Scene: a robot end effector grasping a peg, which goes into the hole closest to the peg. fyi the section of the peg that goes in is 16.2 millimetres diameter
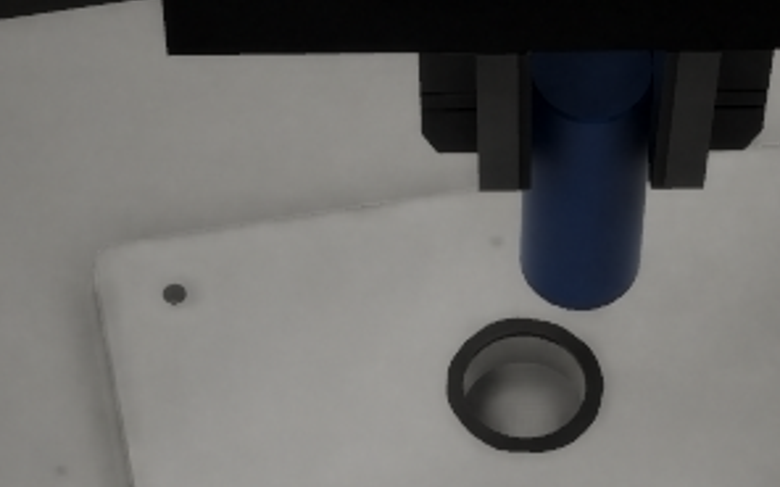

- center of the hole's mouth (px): (524, 384)
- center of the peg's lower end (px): (579, 259)
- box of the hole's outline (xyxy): [463, 332, 585, 436]
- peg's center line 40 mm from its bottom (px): (589, 108)
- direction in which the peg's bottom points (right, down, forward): [0.00, 0.44, 0.90]
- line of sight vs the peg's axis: 28 degrees
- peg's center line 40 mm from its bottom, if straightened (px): (589, 89)
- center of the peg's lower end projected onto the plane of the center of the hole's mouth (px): (572, 388)

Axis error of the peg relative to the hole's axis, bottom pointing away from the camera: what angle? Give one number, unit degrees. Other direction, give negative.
+4

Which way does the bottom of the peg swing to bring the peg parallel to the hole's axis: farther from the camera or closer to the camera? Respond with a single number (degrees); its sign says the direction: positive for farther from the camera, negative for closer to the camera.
-4
